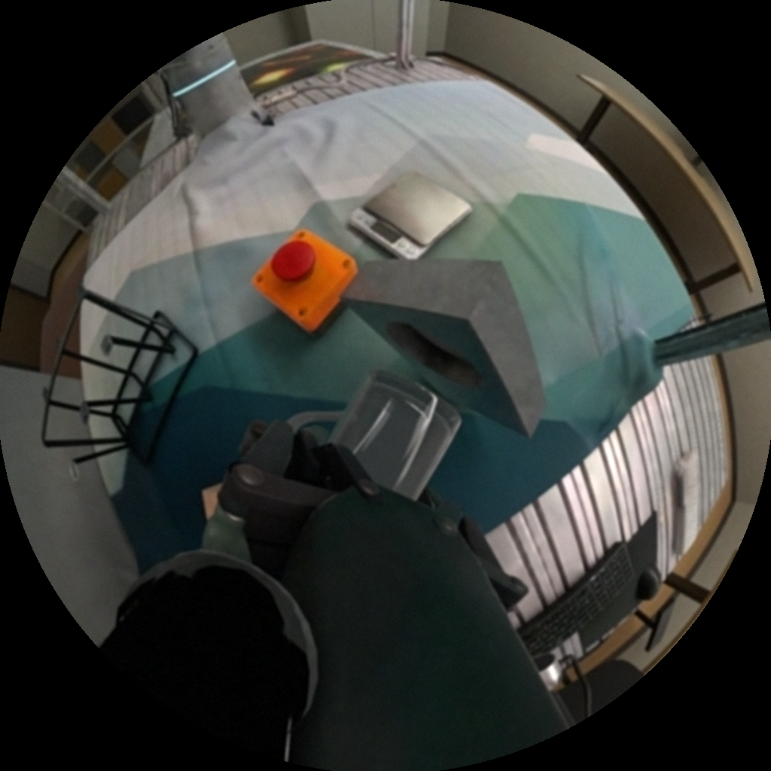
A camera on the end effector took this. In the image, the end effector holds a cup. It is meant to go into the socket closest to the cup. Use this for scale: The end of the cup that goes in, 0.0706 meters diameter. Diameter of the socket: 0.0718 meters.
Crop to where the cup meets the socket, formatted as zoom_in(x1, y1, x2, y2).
zoom_in(350, 250, 600, 500)
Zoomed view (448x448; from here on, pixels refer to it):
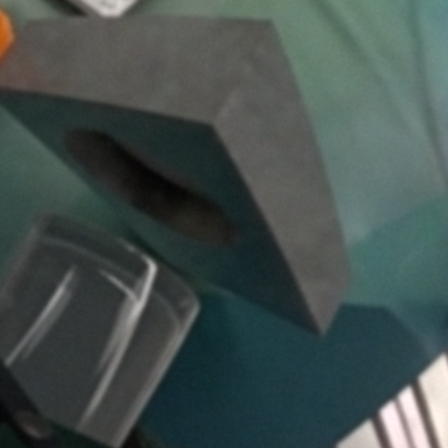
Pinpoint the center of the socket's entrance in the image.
(148, 191)
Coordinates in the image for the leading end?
(115, 263)
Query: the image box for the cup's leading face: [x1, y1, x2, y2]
[33, 209, 200, 311]
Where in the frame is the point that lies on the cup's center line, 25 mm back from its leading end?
(81, 322)
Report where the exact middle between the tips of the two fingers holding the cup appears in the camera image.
(35, 381)
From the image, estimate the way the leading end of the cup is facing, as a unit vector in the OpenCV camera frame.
[0.50, -0.84, 0.21]
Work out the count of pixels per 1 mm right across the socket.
2.9
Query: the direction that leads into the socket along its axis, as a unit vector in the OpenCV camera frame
[0.54, -0.84, 0.07]
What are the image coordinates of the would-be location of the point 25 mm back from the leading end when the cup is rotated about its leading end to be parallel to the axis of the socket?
(78, 320)
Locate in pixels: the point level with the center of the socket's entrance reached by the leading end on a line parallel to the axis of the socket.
(151, 205)
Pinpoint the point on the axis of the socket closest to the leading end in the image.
(108, 254)
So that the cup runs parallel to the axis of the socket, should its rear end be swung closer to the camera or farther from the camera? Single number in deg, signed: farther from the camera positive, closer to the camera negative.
8
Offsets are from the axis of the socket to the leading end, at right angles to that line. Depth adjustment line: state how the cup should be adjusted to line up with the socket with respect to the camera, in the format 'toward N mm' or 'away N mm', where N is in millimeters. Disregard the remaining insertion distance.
toward 15.5 mm
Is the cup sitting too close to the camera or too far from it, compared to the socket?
Too far
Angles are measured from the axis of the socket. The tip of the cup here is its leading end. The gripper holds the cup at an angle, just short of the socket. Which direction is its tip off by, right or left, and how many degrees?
Left, 3 degrees
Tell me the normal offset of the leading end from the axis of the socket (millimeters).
15.9
